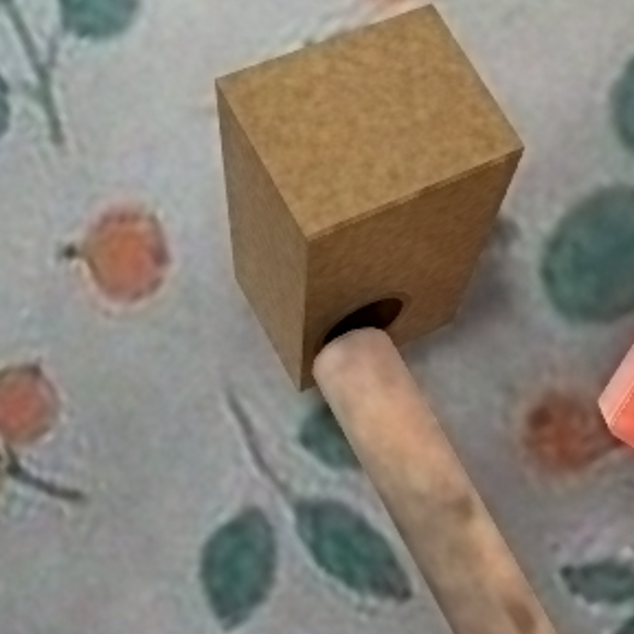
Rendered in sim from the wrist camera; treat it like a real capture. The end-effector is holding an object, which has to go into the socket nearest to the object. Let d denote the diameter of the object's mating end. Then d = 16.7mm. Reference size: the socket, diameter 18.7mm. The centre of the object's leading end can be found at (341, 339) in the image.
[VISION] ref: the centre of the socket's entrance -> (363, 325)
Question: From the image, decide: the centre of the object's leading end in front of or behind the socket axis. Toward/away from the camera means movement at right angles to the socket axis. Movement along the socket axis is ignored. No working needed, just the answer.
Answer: In front

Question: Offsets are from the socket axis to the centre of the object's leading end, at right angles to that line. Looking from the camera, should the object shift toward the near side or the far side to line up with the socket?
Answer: Far side

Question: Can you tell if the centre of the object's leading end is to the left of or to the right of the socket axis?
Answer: Left

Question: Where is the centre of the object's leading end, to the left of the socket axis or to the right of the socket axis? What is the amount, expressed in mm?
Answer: 5.2 mm left

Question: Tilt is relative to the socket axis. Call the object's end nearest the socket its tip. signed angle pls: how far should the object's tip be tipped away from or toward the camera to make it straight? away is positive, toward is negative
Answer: +2.5°

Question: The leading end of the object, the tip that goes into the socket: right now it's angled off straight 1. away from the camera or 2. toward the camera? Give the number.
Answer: 2

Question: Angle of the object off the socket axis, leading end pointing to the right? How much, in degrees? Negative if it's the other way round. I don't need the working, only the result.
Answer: +0.7
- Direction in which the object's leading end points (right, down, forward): [-0.48, -0.87, 0.15]
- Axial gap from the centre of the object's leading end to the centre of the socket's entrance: 3.4 mm
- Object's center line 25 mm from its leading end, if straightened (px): (403, 447)
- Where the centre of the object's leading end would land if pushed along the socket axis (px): (333, 325)
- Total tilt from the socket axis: 2.6 degrees
